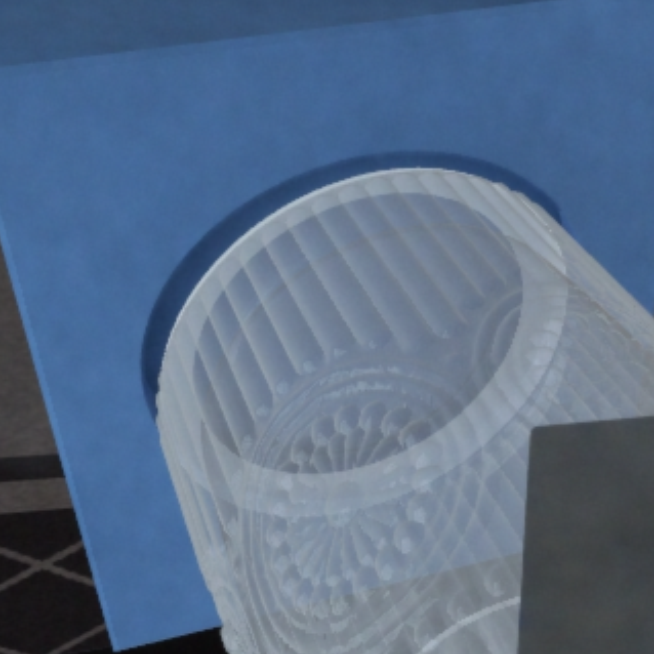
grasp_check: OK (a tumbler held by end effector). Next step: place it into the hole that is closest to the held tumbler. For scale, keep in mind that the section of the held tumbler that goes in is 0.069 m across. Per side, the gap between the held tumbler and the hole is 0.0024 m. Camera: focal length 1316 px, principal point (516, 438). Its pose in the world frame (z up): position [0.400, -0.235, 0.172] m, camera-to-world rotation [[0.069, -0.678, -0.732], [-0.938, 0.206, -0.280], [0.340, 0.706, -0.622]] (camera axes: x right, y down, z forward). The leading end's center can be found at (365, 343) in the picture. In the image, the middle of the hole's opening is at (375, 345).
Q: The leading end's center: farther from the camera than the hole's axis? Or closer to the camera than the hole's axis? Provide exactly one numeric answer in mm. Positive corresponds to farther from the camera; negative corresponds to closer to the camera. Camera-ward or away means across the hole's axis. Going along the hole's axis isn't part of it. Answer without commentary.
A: -7

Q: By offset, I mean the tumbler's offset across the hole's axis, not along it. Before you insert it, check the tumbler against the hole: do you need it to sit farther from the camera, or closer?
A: Farther

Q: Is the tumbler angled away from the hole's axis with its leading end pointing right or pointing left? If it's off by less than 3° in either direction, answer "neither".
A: left

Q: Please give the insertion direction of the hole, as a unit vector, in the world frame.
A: [0.00, 0.00, -1.00]

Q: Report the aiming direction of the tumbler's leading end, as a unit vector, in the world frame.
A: [-0.03, 0.11, -0.99]

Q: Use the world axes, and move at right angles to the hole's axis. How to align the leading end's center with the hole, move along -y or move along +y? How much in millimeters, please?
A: 3 mm -y

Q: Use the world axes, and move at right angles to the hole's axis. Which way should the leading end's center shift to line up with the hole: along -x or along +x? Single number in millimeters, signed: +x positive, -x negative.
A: -7

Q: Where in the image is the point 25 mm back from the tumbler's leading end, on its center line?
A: (431, 450)

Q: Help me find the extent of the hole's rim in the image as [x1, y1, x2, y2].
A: [142, 151, 586, 500]

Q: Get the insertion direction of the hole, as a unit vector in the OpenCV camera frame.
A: [-0.34, -0.71, 0.62]

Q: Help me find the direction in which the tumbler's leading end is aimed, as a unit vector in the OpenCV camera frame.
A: [-0.45, -0.66, 0.61]

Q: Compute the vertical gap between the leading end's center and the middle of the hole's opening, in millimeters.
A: 6

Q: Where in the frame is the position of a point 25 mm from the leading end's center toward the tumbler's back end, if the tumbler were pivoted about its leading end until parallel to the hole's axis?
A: (412, 459)

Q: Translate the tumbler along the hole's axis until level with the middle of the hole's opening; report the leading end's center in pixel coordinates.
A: (355, 317)

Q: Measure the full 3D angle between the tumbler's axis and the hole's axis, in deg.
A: 6.8
